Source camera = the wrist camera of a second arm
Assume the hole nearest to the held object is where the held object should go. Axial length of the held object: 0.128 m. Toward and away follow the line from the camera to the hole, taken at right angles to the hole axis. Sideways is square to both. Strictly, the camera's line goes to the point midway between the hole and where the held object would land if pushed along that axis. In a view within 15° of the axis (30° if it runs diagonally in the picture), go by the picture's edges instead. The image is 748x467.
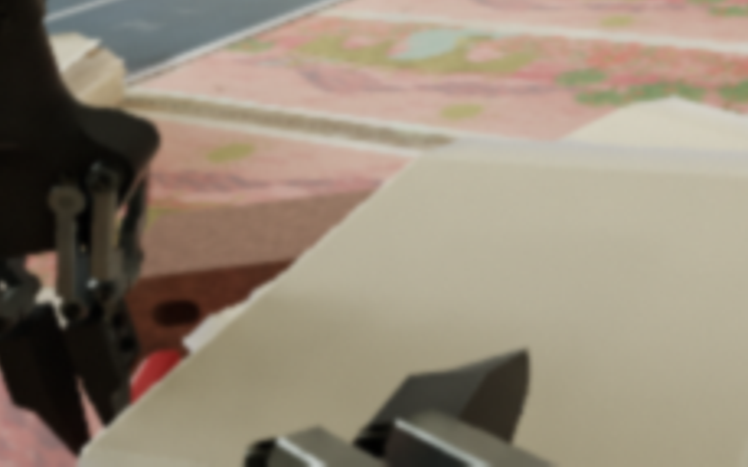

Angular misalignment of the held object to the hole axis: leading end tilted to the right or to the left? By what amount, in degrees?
right, 1°
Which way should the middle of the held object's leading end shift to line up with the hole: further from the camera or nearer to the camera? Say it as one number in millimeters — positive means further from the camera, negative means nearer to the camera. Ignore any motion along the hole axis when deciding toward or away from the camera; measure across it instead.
-10.6
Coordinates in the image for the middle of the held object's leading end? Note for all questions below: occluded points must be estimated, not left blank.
x=167, y=353
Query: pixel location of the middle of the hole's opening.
x=175, y=313
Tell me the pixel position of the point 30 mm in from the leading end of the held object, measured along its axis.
x=139, y=396
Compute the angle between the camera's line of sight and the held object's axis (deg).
36°
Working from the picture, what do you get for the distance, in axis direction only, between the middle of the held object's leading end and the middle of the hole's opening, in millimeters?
10.4 mm
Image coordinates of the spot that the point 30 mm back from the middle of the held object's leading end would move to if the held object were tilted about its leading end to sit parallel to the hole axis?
x=141, y=396
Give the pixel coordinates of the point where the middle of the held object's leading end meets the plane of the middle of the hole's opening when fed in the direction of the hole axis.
x=175, y=339
